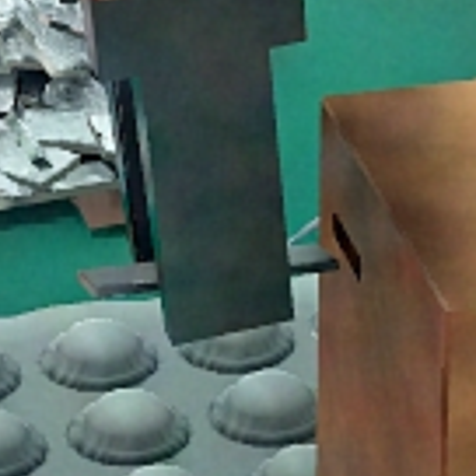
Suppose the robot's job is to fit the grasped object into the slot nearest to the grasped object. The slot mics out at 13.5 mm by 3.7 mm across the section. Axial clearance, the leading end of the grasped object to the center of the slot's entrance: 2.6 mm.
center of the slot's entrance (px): x=347, y=246
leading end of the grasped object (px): x=327, y=256
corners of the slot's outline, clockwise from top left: x=333, y=209, x=361, y=258, x=360, y=284, x=333, y=234
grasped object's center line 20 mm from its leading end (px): x=177, y=273
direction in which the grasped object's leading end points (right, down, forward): [0.98, -0.11, 0.18]
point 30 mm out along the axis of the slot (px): x=120, y=273
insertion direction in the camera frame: [0.98, -0.11, 0.17]
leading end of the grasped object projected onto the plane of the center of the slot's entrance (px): x=347, y=254
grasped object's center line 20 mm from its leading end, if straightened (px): x=176, y=274
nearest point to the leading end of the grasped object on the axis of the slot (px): x=327, y=248
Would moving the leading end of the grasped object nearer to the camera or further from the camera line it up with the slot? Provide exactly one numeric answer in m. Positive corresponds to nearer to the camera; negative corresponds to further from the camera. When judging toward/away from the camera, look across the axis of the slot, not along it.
0.0002
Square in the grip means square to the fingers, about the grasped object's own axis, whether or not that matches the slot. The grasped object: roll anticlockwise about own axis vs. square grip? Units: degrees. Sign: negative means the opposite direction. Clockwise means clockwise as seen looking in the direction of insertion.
17
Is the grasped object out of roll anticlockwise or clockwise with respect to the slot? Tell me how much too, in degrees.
17° anticlockwise
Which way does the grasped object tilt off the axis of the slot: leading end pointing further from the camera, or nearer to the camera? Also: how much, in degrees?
1° further
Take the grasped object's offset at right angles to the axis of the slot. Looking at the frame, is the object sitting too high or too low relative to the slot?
Too low
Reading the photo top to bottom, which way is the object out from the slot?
Toward the bottom
